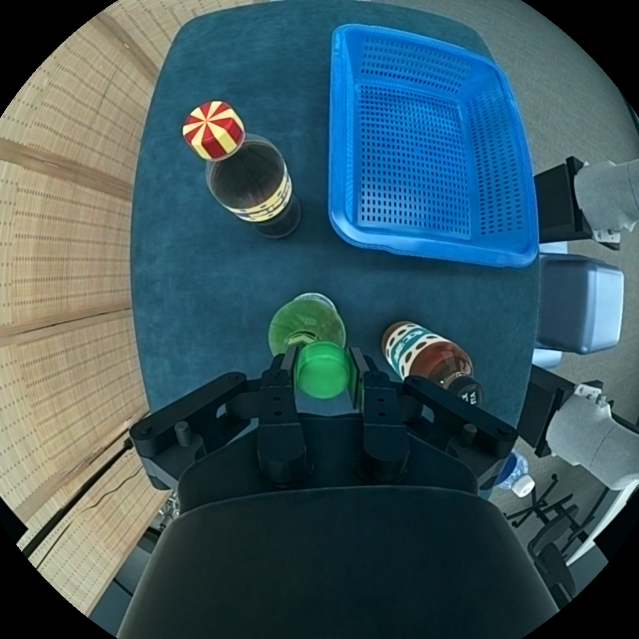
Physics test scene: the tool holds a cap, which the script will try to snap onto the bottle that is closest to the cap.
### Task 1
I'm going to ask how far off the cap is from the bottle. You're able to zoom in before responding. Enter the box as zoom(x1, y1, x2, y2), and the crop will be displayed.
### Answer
zoom(250, 270, 400, 420)
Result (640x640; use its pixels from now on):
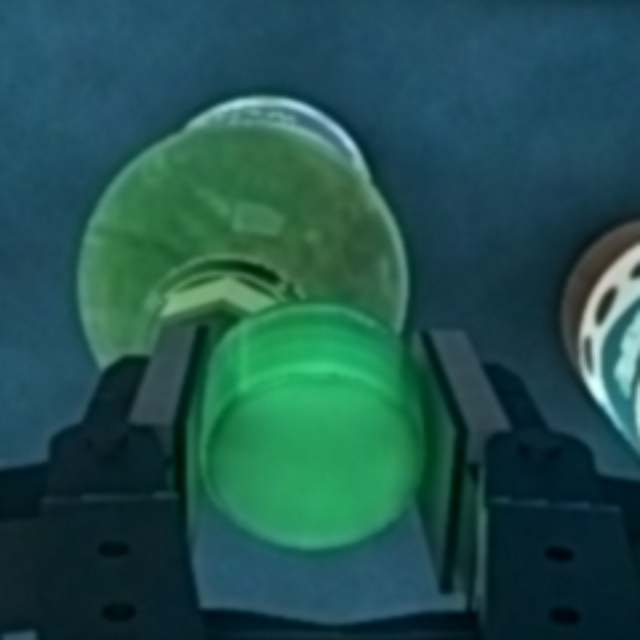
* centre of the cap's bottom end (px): x=311, y=392
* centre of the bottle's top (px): x=216, y=381
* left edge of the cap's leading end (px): x=204, y=381
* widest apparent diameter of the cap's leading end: 214 px
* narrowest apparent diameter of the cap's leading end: 181 px
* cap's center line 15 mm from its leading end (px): x=312, y=452
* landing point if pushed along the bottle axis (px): x=311, y=382
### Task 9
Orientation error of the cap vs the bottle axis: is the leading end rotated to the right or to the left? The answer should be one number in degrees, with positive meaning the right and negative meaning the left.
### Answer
-2
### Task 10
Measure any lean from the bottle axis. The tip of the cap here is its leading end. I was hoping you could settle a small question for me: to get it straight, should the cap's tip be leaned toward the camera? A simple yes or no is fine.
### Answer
No
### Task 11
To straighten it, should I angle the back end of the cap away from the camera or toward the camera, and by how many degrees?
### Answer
Toward the camera, 13 degrees
